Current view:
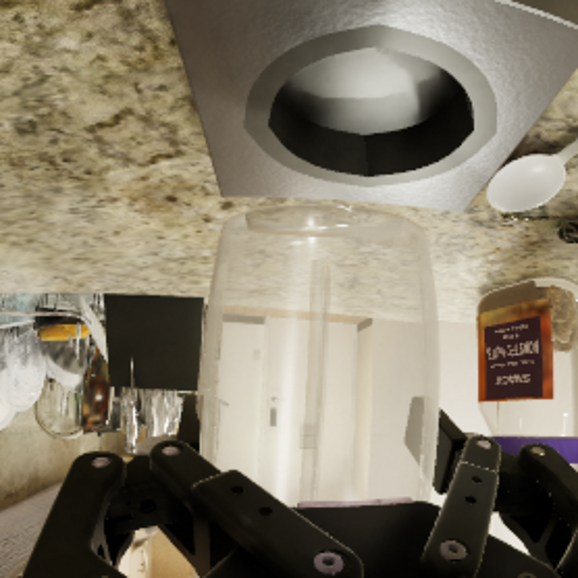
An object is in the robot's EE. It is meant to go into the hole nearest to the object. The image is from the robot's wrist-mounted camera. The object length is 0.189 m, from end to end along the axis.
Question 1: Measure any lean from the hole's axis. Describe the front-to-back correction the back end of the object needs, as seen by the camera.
Leaning toward the camera
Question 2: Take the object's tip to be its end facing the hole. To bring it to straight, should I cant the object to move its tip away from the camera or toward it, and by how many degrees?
Tip away from the camera, 19°
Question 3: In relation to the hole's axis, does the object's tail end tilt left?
yes
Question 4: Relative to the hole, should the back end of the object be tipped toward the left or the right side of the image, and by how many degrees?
Toward the right side, 3 degrees
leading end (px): (323, 217)
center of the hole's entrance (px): (373, 123)
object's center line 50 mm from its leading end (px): (320, 365)
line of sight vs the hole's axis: 51°
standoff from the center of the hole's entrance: 42 mm
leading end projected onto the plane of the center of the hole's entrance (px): (320, 121)
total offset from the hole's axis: 20 mm
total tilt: 19°
